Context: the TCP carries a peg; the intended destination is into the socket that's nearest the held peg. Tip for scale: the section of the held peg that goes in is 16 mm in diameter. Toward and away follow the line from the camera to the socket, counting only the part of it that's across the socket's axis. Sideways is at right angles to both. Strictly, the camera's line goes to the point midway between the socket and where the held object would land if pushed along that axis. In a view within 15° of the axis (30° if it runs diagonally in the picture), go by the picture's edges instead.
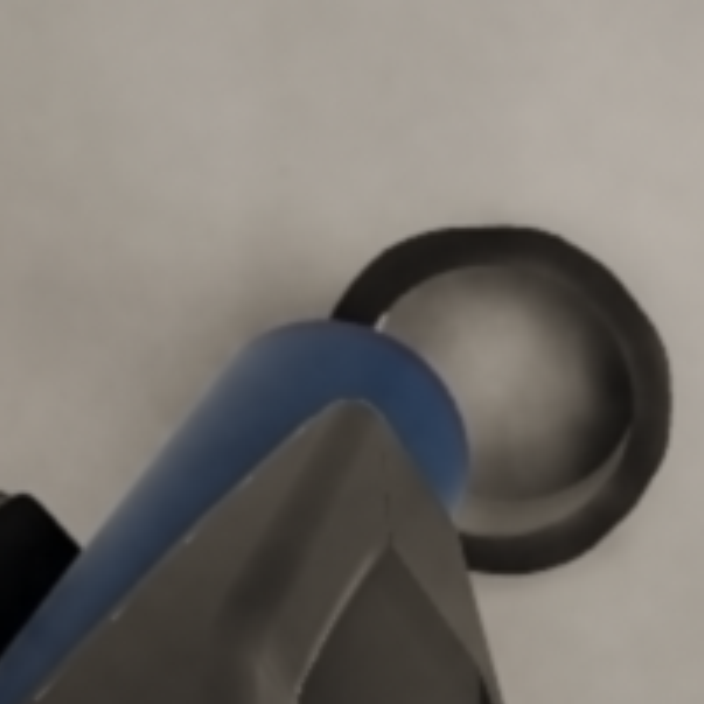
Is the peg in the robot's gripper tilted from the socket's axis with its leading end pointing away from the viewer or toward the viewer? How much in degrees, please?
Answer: toward, 6 deg

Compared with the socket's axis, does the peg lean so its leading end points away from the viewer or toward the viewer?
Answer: toward

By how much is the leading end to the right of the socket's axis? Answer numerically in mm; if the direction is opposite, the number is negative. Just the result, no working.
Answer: -6.6

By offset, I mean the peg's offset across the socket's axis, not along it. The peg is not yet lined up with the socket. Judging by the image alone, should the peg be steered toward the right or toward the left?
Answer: Toward the right

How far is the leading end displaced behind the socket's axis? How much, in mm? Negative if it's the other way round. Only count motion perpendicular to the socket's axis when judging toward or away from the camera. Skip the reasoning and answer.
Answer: 4.6

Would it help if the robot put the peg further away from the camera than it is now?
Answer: No

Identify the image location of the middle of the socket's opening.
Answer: [491, 403]

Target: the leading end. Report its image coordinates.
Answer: [334, 449]

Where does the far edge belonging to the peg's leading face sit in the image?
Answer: [272, 554]

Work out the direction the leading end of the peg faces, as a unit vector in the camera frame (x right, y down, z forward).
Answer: [0.22, -0.37, 0.90]

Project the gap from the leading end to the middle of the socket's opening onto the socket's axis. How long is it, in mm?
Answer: 9.2 mm

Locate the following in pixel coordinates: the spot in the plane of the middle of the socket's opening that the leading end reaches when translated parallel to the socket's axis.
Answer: [361, 410]

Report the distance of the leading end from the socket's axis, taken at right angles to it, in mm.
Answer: 8.1 mm
